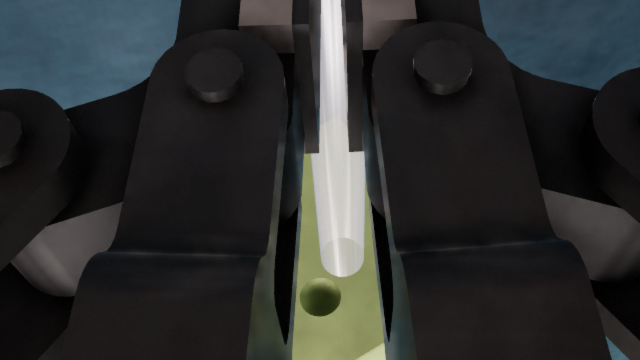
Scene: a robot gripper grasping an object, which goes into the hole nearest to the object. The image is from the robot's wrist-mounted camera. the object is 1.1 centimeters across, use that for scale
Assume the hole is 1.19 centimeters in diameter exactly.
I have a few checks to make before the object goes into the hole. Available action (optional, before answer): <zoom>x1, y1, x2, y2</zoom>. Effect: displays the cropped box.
<zoom>280, 170, 460, 350</zoom>
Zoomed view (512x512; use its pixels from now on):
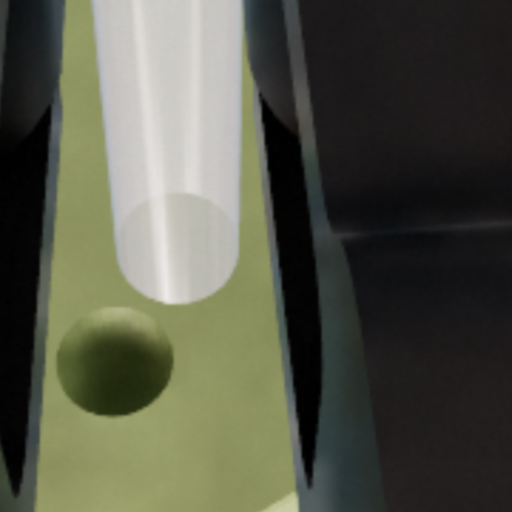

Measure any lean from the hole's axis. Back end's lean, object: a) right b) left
a

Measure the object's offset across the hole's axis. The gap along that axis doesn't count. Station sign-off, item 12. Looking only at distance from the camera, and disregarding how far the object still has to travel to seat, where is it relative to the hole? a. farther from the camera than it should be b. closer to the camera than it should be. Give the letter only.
b

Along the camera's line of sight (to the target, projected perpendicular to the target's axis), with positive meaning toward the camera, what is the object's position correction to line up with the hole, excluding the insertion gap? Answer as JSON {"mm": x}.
{"mm": -2.1}

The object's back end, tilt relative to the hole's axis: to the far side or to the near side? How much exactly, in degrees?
near side, 1°

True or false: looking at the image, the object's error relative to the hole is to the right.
True

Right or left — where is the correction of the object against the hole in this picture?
Left

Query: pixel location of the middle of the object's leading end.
[177, 247]

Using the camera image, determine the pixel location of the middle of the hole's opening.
[114, 361]

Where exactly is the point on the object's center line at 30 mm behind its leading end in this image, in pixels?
[170, 81]

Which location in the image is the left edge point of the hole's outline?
[56, 373]

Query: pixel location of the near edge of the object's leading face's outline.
[189, 302]

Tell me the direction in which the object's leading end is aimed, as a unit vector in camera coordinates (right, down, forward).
[0.04, 0.52, 0.85]

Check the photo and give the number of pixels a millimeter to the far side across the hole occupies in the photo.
9.2

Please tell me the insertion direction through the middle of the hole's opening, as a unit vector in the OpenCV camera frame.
[0.10, 0.52, 0.85]

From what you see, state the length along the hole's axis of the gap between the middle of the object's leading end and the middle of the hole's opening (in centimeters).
2.67 cm

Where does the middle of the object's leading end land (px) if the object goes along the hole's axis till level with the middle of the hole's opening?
[197, 363]
